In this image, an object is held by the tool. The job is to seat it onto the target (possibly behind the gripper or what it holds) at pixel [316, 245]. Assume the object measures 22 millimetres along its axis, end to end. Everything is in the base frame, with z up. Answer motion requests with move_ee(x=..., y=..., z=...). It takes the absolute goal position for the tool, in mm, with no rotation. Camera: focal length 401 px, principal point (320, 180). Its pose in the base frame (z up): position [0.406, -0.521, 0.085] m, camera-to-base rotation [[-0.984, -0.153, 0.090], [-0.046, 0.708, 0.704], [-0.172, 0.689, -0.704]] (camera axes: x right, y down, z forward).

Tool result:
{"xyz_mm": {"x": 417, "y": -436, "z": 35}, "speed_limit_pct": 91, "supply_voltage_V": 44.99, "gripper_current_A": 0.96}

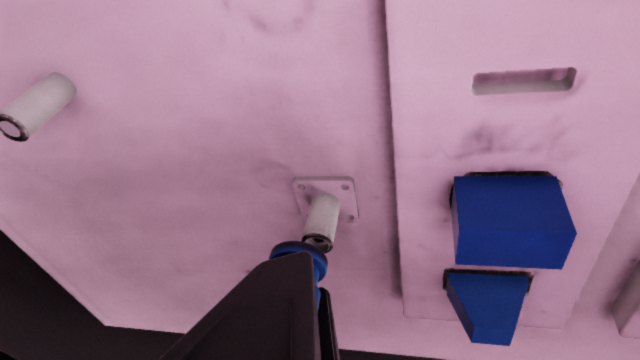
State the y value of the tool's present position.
-436
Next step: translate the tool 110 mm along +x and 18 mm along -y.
move_ee(x=527, y=-454, z=35)
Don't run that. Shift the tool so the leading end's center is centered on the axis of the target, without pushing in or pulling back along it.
move_ee(x=414, y=-434, z=35)
